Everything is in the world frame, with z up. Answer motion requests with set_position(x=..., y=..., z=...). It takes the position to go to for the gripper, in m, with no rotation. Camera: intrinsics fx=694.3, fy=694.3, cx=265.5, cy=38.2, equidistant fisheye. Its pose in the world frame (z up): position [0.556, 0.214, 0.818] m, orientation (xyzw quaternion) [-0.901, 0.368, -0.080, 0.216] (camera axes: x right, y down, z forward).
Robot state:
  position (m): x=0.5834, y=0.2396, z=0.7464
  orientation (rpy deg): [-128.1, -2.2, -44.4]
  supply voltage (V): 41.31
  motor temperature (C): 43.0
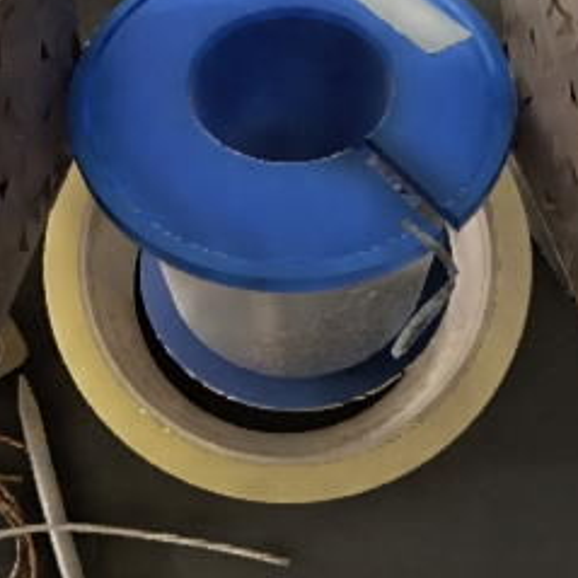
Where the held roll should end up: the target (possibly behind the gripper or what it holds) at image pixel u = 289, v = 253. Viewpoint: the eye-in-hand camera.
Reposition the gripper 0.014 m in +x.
set_position(x=0.5974, y=0.2396, z=0.7464)
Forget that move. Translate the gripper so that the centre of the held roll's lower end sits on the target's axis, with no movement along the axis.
set_position(x=0.5864, y=0.2438, z=0.7464)
